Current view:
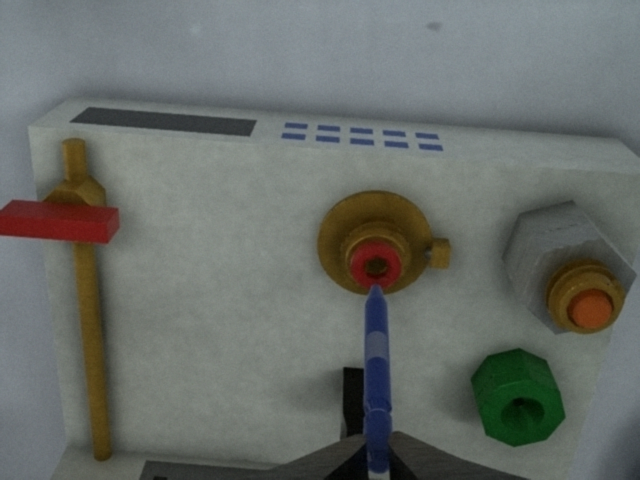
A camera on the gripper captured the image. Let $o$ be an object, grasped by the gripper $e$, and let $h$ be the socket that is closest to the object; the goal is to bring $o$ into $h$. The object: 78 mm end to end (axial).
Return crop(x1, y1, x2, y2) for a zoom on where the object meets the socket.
crop(320, 240, 430, 350)
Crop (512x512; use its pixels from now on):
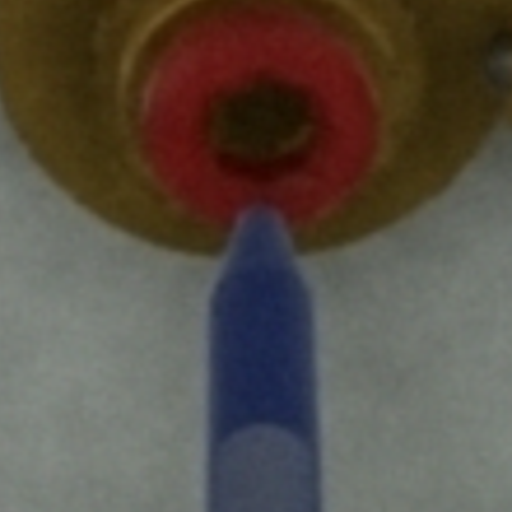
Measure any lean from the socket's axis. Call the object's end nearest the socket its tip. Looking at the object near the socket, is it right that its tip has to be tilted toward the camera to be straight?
No
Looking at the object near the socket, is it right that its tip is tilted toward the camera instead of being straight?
Yes
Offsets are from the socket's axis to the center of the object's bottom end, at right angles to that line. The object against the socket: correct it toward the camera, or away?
toward the camera
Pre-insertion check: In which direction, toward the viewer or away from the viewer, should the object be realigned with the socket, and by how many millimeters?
Toward the viewer, 3 mm
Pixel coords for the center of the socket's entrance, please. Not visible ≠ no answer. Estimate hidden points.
[261, 138]
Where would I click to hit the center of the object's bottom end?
[259, 223]
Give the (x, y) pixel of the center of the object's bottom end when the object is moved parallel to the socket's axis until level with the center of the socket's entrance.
[256, 169]
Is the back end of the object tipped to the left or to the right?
left
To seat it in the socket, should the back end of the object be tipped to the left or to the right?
right
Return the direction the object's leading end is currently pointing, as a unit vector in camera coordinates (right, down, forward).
[0.06, -0.51, 0.86]
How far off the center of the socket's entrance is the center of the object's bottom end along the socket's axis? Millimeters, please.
8 mm
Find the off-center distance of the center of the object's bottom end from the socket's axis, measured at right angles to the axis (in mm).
3 mm
